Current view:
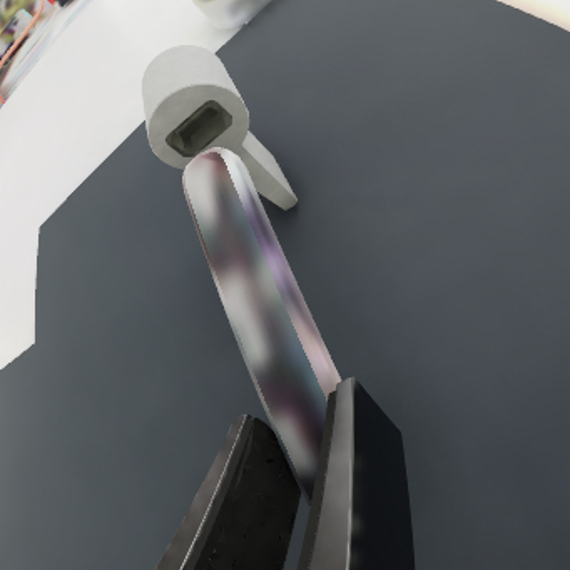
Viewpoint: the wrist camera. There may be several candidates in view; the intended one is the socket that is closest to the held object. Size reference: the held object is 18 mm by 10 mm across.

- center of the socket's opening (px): (199, 130)
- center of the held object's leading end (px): (206, 157)
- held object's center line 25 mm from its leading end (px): (234, 232)
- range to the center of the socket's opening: 14.4 cm
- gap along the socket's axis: 24.3 mm
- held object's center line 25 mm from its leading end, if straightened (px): (227, 217)
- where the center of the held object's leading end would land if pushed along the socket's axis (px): (192, 114)
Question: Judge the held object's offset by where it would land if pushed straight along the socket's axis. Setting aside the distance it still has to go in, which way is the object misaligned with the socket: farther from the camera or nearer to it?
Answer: Nearer
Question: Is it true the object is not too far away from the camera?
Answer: Yes
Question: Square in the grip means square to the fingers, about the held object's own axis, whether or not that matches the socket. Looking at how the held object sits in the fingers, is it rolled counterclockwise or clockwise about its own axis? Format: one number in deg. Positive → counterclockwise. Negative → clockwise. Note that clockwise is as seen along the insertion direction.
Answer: -2
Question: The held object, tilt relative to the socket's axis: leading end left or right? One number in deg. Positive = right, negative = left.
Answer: -1
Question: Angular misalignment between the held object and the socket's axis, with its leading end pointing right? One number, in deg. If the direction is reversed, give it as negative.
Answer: -1
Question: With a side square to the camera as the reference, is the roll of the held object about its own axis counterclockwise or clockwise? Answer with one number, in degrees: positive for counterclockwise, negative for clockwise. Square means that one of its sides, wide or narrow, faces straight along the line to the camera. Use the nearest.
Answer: 26
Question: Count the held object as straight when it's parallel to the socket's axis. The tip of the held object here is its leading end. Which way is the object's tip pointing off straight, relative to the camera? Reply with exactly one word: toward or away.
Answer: toward
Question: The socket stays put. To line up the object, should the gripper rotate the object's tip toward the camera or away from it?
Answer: Rotate the tip 18° away from the camera.
